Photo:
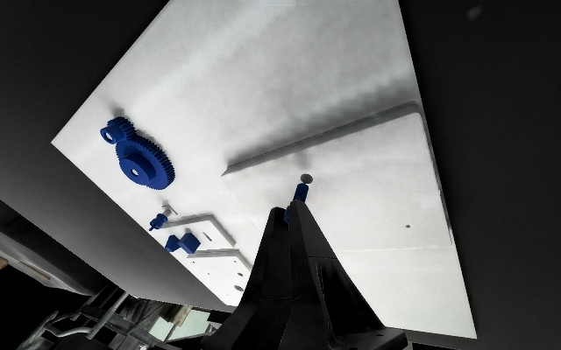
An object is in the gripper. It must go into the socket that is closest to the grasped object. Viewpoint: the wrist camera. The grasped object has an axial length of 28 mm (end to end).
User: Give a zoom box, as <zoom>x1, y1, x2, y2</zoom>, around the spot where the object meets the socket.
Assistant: <zoom>240, 140, 340, 240</zoom>
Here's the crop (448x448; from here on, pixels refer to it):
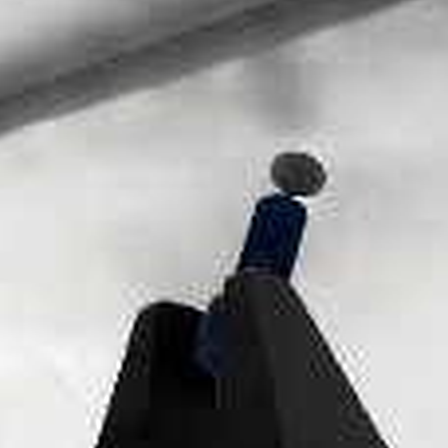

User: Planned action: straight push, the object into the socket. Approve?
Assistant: No. Swing the object's back end 4.1° to the left and 9.2° toward the viewer, pivoting on its leading end. Then push it straight in.
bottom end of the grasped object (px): (282, 208)
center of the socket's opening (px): (297, 174)
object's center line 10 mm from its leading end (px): (267, 259)
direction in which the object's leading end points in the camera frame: [0.28, -0.72, 0.64]
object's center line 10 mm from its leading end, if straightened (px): (265, 251)
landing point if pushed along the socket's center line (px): (295, 174)
